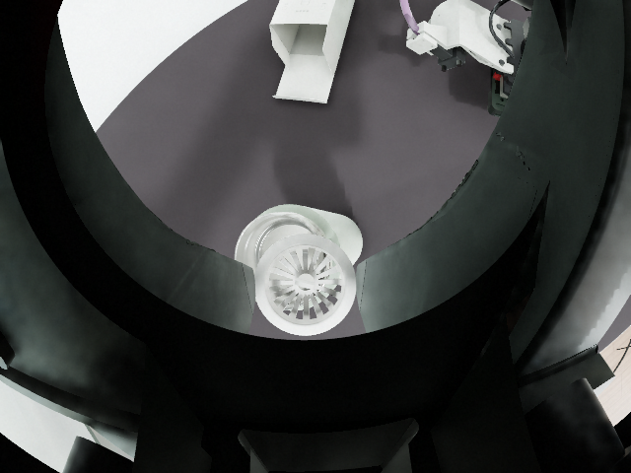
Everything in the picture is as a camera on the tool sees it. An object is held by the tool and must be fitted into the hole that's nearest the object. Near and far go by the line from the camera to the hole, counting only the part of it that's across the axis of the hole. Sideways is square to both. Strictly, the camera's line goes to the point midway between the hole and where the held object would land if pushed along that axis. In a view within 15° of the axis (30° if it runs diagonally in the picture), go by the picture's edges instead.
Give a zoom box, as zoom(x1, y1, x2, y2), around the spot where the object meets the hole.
zoom(200, 170, 500, 470)
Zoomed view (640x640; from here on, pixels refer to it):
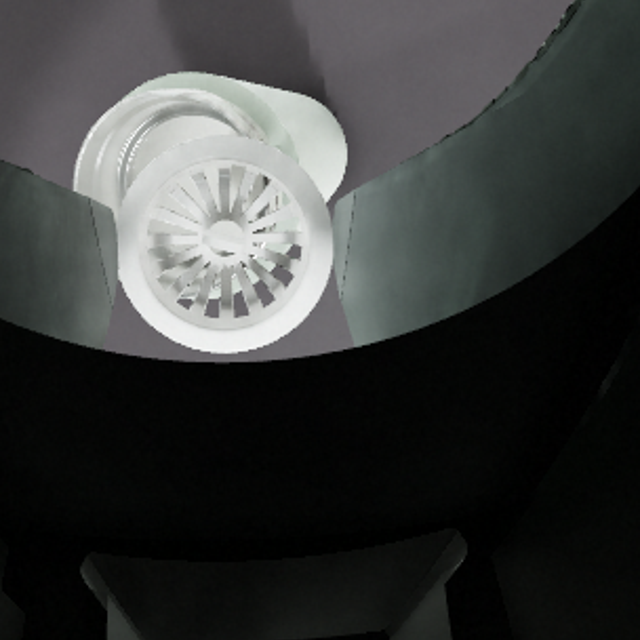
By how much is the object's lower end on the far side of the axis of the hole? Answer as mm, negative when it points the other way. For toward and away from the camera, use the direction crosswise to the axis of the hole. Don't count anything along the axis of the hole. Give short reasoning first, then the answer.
Leading end at [225, 238], hole at [164, 196]
Gap along the axis ≈ 6.6 mm
Pushed straight in, it lands at [233, 232]
Its miss has a component of 45.5 px toward the camera
Scale that way ≈ 4.03 px/mm
Offset = 45.5 / 4.03 = 11.3 mm
So: -11.3
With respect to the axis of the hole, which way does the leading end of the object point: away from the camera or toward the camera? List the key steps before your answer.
Leading end at [225, 238]
10 mm back along its center line: [224, 242]
If it were straight, that would be at [212, 247]
The difference has a component of 12.8 px toward the camera
At about 4.63 px/mm, that's 12.8 / 4.63 = 2.8 mm
Its tail end leans asin(2.8 / 10) = 16° that way, so its leading end points away from the camera
So: away
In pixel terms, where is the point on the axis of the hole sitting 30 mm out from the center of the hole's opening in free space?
[106, 216]
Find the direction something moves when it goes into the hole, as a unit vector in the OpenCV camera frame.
[0.24, -0.04, 0.97]
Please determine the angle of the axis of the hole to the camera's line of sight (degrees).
23°
